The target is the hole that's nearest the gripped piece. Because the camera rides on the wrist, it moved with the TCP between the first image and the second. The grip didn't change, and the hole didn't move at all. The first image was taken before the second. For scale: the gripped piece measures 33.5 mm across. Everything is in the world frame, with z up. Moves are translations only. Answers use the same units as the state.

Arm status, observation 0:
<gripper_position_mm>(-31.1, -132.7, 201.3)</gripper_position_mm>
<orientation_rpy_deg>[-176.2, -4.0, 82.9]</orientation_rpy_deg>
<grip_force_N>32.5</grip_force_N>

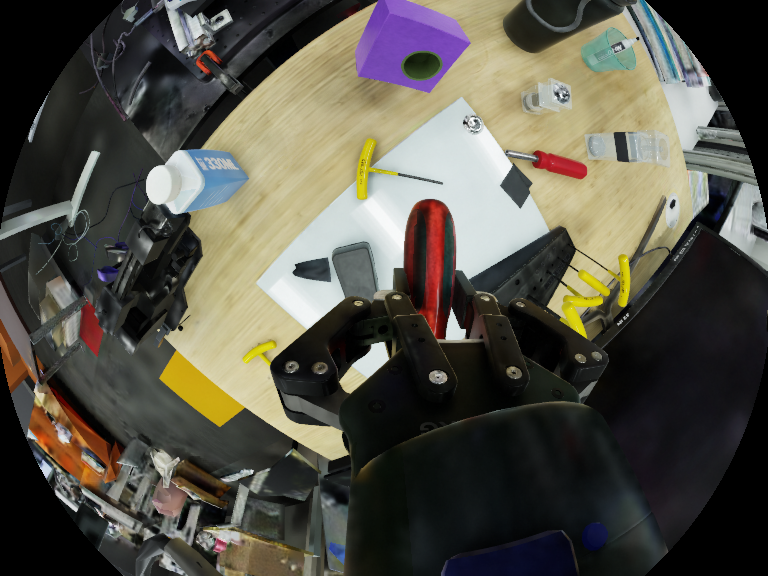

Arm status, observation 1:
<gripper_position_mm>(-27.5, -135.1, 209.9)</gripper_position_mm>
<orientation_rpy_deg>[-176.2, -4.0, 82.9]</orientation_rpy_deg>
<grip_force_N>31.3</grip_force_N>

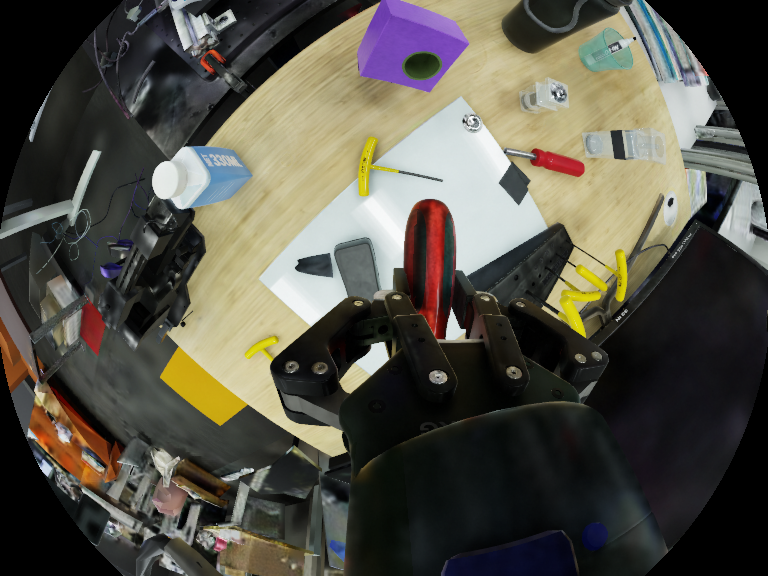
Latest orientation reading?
[-176.2, -4.0, 82.9]
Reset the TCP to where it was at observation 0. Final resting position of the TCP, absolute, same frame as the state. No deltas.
(-31.1, -132.7, 201.3)
